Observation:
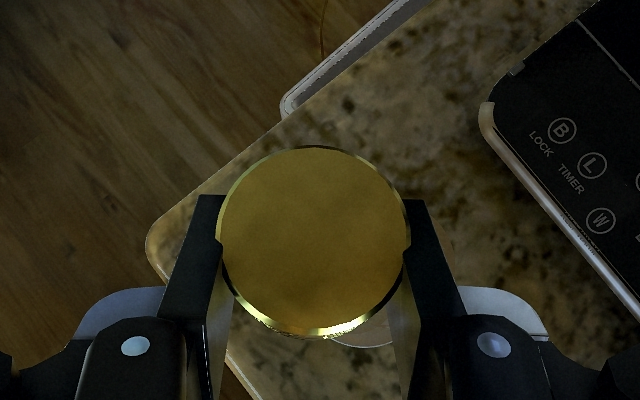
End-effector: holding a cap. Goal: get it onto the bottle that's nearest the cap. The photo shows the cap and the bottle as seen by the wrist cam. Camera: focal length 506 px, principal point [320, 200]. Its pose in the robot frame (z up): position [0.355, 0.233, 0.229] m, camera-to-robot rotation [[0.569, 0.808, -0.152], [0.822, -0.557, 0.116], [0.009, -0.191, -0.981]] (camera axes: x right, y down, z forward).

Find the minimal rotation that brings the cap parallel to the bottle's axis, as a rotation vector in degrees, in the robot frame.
[5, 5, 0]
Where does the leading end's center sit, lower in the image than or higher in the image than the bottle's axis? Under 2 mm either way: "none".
none
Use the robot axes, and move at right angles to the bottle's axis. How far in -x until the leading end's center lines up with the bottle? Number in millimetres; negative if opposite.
-11.5
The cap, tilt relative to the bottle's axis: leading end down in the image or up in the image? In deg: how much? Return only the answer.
7° down
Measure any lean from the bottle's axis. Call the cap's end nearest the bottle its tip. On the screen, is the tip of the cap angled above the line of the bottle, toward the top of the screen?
No
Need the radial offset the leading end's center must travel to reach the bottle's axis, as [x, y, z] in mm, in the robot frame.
[11.5, 16.4, 0.0]
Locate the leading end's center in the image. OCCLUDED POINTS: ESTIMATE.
[312, 255]
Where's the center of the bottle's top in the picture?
[391, 263]
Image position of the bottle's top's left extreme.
[327, 263]
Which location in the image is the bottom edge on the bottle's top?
[393, 329]
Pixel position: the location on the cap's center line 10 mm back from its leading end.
[312, 244]
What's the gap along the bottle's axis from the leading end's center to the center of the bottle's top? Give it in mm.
Hard to tell from nearly end-on: roughly 18 to 32 mm. A look from the side would settle it.
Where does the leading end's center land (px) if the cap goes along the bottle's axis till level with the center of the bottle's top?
[312, 262]
